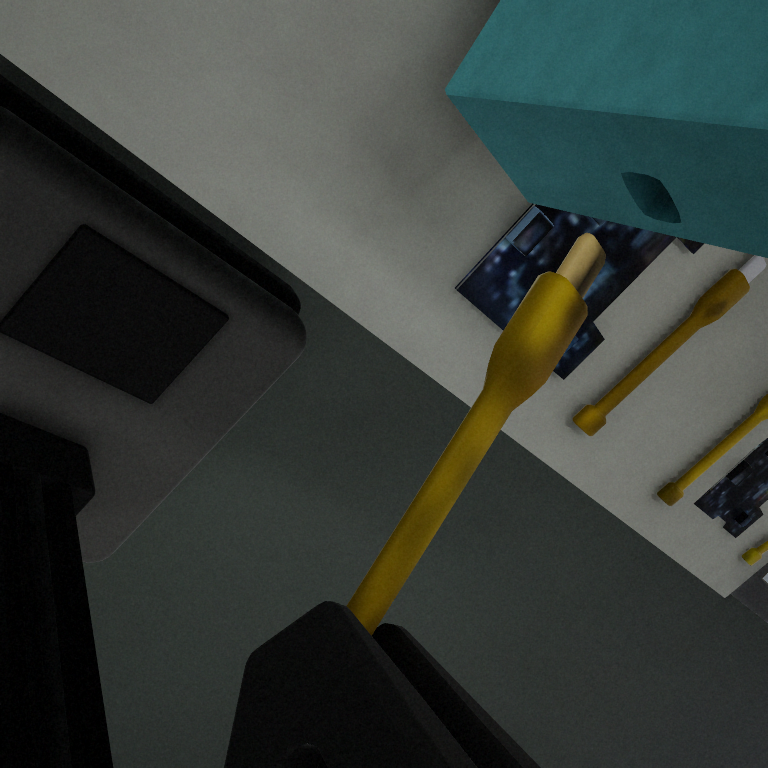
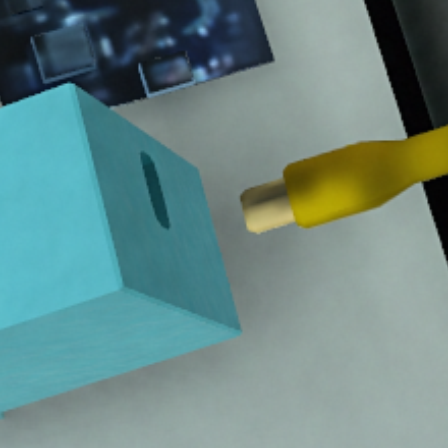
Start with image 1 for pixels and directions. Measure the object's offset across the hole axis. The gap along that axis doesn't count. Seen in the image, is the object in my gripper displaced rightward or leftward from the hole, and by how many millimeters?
Leftward, 3.2 mm
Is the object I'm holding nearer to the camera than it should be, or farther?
It's nearer than it should be.
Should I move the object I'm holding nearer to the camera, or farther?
I should move it farther.
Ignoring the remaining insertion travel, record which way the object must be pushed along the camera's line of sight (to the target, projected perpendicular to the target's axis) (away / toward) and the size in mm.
Away, 7.7 mm
